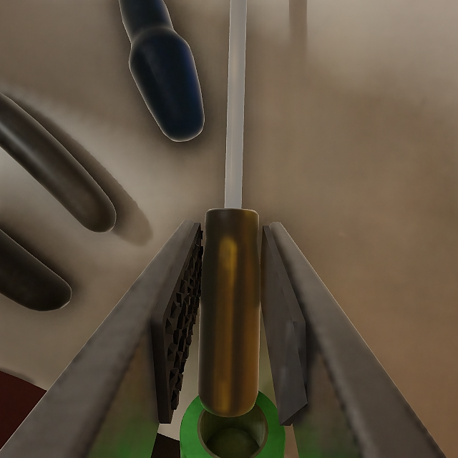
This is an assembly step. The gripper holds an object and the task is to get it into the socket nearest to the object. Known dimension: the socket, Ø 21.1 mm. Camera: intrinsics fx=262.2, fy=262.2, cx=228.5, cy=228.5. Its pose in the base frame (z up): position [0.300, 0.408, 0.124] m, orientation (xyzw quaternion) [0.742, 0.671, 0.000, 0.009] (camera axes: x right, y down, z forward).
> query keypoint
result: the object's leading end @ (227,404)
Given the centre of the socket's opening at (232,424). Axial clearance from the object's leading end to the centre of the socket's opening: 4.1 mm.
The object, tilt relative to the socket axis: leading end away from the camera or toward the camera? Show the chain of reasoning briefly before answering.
If it were straight, the object would be seen about 42° from end-on
It's seen about 58° from end-on
Its rear end leans 58 - 42 = 16° away from the camera, so its leading end points toward the camera
Final answer: toward
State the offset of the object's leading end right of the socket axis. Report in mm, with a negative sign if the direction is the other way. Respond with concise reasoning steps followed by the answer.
Leading end at (227,404), socket at (232,424)
Gap along the axis ≈ 4.1 mm
Pushed straight in, it lands at (227,413)
Its miss has a component of 5.4 px left
Scale that way ≈ 3.01 px/mm
Offset = 5.4 / 3.01 = 1.8 mm
Final answer: -1.8
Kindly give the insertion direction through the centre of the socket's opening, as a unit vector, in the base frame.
[0.97, -0.11, -0.24]
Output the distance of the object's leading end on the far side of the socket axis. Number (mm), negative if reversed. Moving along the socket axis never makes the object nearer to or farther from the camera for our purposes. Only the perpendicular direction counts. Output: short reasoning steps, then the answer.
Leading end at (227,404), socket at (232,424)
Gap along the axis ≈ 4.1 mm
Pushed straight in, it lands at (227,413)
Its miss has a component of 11.1 px away from the camera
Scale that way ≈ 2.87 px/mm
Offset = 11.1 / 2.87 = 3.9 mm
Final answer: 3.9
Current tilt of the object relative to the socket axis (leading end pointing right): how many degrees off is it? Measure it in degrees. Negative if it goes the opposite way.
0
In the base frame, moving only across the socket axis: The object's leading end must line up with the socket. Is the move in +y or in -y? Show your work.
Move right ≈ 1.8 mm, along [0.12, 0.99, 0.00]
Move away from the camera ≈ -3.9 mm, along [-0.23, 0.03, -0.97]
y: 1.8 × 0.99 + -3.9 × 0.03 = 1.7 mm
Final answer: +y
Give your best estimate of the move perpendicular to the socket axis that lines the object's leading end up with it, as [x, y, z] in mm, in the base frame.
[1.1, 1.7, 3.8]
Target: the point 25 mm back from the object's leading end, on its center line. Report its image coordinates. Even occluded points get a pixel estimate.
(229,328)
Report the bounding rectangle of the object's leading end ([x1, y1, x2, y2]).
[201, 389, 253, 422]
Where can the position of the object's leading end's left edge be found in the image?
(201,403)
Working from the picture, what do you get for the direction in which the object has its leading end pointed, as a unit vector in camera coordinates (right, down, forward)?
[-0.02, 1.00, -0.03]
